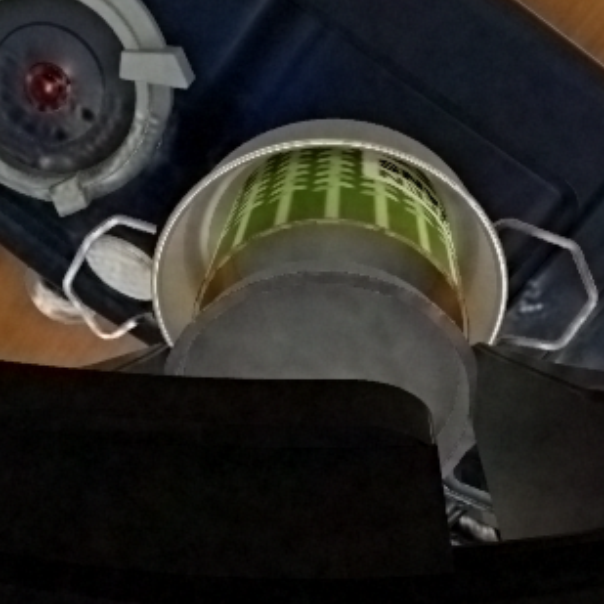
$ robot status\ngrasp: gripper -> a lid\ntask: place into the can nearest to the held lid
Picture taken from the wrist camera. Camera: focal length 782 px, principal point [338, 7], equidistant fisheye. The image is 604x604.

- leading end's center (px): [321, 382]
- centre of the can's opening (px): [329, 341]
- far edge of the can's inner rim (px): [322, 439]
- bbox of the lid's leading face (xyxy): [181, 258, 462, 484]
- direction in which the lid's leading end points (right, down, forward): [-0.03, -0.11, 0.99]
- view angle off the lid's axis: 34 deg

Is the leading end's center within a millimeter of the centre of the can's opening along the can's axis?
no
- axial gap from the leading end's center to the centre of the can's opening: 15.8 mm
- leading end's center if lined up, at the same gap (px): [327, 382]
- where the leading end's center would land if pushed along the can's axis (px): [324, 341]

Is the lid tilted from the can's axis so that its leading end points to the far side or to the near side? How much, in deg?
far side, 4 deg

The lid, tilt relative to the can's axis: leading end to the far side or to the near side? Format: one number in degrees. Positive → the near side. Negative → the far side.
-4

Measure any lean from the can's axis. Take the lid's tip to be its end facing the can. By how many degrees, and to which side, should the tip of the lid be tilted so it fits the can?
3° to the right

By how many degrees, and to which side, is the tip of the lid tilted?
3° to the left
